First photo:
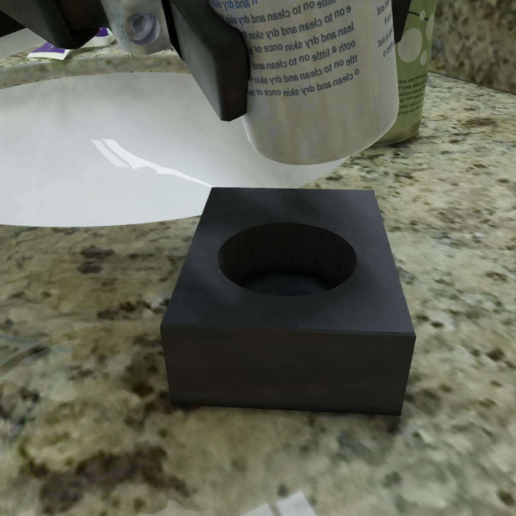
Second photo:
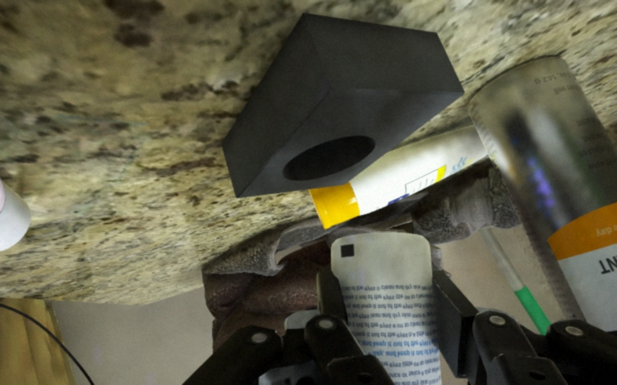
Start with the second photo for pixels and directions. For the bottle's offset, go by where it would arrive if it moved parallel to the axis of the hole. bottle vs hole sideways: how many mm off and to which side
8.1 mm, right
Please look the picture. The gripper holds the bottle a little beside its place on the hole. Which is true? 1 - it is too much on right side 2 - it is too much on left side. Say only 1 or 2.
1
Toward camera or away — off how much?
3.6 mm away from the camera.
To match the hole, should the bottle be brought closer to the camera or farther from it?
Closer
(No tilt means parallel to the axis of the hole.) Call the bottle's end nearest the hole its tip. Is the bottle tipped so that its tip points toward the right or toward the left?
Its tip points toward the right.
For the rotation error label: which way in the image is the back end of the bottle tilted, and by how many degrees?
Left, 17°
